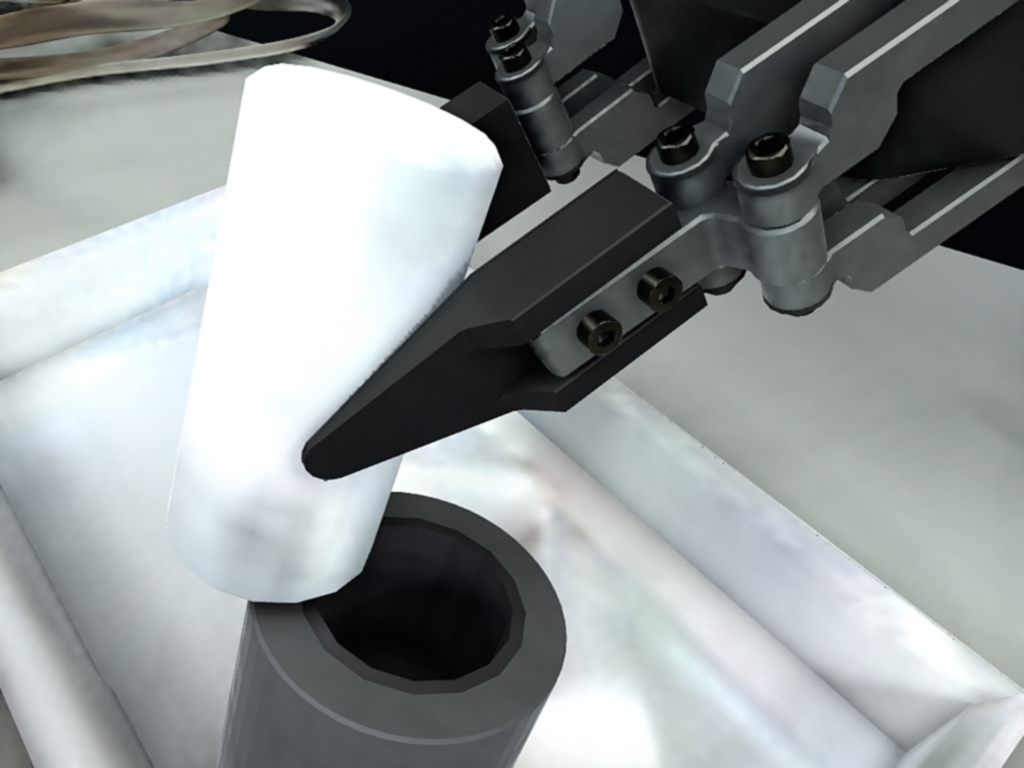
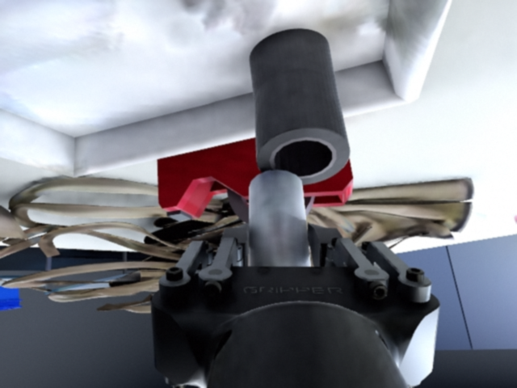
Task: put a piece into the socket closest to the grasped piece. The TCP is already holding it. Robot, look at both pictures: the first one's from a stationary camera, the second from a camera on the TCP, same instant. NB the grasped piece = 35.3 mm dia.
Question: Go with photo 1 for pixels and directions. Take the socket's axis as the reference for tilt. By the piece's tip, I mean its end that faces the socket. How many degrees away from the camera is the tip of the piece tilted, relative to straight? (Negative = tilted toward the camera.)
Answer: -2.2°

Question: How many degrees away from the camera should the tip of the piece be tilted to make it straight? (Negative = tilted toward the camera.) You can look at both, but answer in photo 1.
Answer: 2.2°

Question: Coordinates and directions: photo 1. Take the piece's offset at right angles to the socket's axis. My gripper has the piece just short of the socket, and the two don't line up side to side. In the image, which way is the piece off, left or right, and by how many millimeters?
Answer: Left, 28 mm

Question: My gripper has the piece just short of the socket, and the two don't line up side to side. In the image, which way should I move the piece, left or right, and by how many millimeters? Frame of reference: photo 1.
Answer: Right, 28 mm

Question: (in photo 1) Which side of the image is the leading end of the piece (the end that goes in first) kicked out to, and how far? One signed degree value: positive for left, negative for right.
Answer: 2.2°

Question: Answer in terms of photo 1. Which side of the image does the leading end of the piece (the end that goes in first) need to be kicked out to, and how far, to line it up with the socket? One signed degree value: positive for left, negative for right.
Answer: -2.2°

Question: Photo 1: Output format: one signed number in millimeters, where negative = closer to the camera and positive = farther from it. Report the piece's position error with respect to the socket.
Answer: 4

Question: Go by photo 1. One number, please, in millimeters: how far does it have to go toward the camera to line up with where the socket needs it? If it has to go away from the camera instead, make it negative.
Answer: +4 mm
